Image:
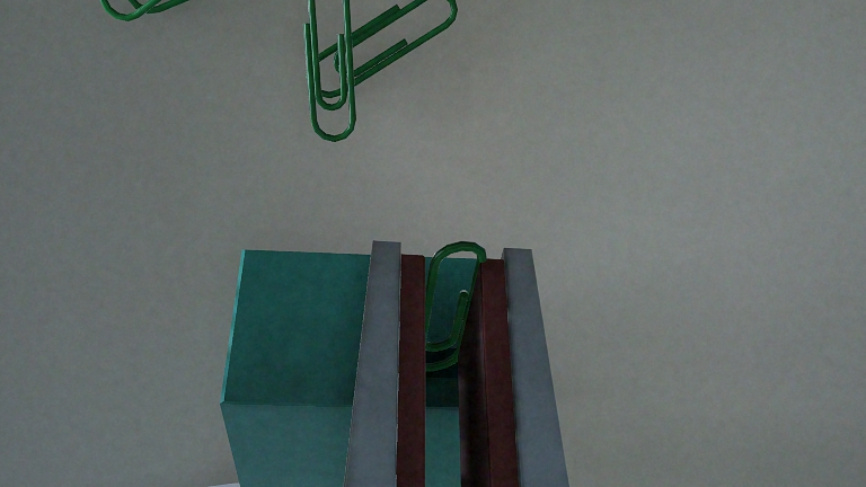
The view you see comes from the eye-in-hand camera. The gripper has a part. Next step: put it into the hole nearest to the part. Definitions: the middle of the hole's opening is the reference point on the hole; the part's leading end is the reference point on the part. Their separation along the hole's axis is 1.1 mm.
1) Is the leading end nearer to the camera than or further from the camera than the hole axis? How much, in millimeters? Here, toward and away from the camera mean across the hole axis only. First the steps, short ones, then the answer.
Leading end at (433, 369), hole at (431, 362)
Gap along the axis ≈ 1.1 mm
Pushed straight in, it lands at (432, 372)
Its miss has a component of 10.4 px nearer to the camera
Scale that way ≈ 6.01 px/mm
Offset = 10.4 / 6.01 = 1.7 mm
=> 1.7 mm nearer
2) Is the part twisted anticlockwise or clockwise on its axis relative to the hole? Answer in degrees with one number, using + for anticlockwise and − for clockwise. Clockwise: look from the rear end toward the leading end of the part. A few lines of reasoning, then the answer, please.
Across its leading end, its midline runs from (412, 371) to (453, 366)
Matched to the hole, that would run from (412, 368) to (453, 369)
So it's rolled about 11° anticlockwise
=> 11
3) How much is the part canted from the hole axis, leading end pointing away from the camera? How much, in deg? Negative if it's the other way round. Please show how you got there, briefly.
If it were straight, the part would be seen about 29° from end-on
It's seen about 30° from end-on
Its rear end leans 30 - 29 = 1° further from the camera, so its leading end points nearer to the camera
=> -1
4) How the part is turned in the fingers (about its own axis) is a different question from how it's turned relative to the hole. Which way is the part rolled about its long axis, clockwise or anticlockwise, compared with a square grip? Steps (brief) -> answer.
Across its leading end, its midline runs from (412, 371) to (453, 366)
Square in the fingers, that would run from (412, 368) to (453, 370)
So it's rolled about 11° anticlockwise
=> anticlockwise
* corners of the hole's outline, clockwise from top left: (391, 346), (471, 348), (472, 378), (390, 376)
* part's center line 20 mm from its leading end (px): (448, 291)
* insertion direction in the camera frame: [-0.08, 0.59, 0.80]
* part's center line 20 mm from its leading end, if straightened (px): (446, 294)
